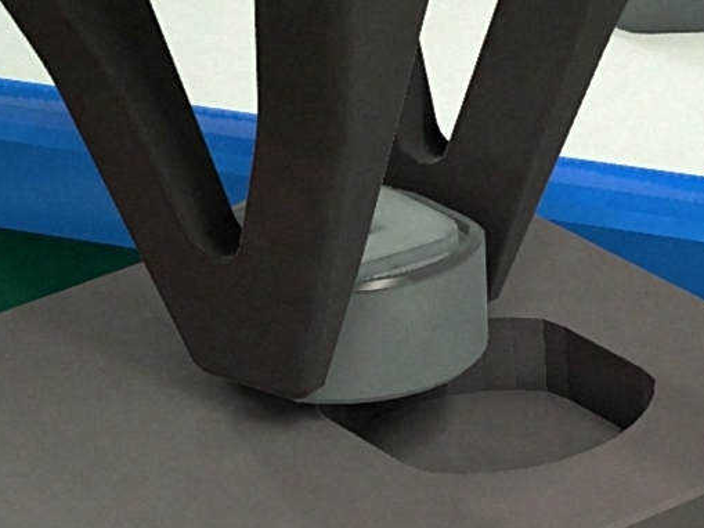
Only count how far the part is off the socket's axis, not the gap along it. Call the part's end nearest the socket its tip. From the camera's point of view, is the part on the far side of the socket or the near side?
The far side

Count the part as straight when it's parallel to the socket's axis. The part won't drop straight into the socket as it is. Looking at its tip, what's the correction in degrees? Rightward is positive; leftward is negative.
+2°

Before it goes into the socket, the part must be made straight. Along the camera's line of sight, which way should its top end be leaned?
Toward the camera

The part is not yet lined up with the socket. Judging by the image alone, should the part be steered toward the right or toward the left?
Toward the right

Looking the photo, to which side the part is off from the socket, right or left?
Left

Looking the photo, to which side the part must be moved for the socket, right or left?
Right
